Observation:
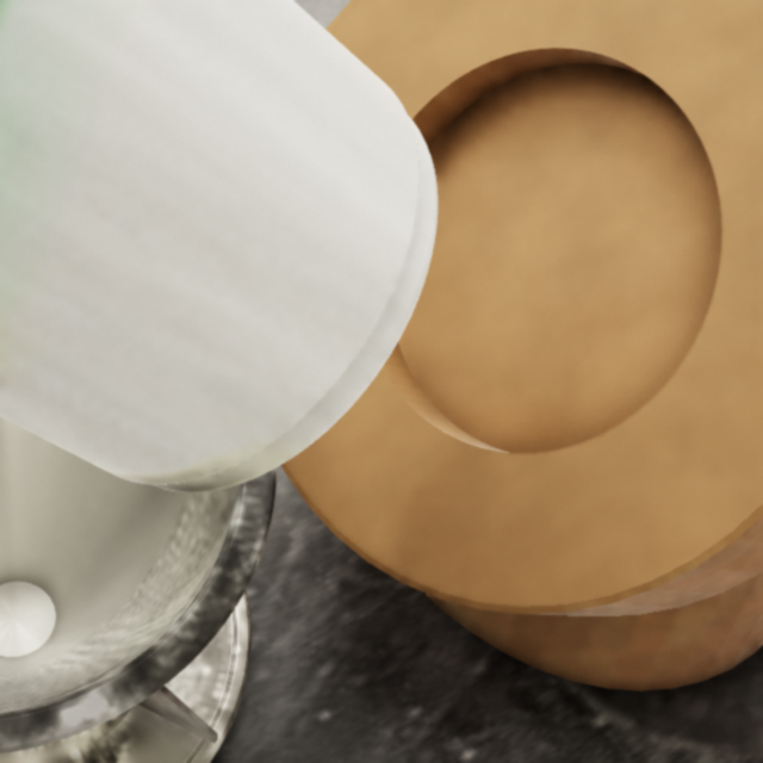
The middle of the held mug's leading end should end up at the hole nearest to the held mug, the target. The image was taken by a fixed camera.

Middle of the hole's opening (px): [530, 249]
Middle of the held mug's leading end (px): [264, 289]
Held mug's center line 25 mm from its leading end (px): [158, 215]
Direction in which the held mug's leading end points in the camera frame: [0.62, 0.43, 0.66]
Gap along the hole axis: 82.5 mm
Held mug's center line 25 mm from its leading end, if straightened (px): [172, 265]
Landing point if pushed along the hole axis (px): [503, 352]

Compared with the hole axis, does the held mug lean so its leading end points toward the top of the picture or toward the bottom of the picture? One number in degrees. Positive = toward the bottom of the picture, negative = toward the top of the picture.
15

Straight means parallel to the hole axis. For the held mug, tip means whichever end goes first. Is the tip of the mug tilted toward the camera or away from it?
toward

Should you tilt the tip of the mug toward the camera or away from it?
away

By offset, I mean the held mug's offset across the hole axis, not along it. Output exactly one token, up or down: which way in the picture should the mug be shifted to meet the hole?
up
